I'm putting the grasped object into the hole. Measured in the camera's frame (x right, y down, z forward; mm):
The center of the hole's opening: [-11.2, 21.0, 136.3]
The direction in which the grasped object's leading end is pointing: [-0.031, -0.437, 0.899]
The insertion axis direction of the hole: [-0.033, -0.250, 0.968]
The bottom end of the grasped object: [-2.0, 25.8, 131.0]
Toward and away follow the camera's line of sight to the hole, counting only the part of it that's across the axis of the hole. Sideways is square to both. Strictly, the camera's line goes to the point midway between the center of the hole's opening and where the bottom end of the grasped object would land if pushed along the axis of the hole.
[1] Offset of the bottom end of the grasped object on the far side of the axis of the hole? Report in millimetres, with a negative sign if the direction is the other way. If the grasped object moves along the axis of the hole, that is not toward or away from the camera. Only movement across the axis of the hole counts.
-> 2.9
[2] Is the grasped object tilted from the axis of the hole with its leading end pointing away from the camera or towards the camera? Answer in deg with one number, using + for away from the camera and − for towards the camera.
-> -11.4
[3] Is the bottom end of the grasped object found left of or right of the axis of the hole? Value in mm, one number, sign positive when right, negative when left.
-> 9.1
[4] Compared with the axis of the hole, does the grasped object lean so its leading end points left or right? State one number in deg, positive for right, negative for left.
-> -0.4
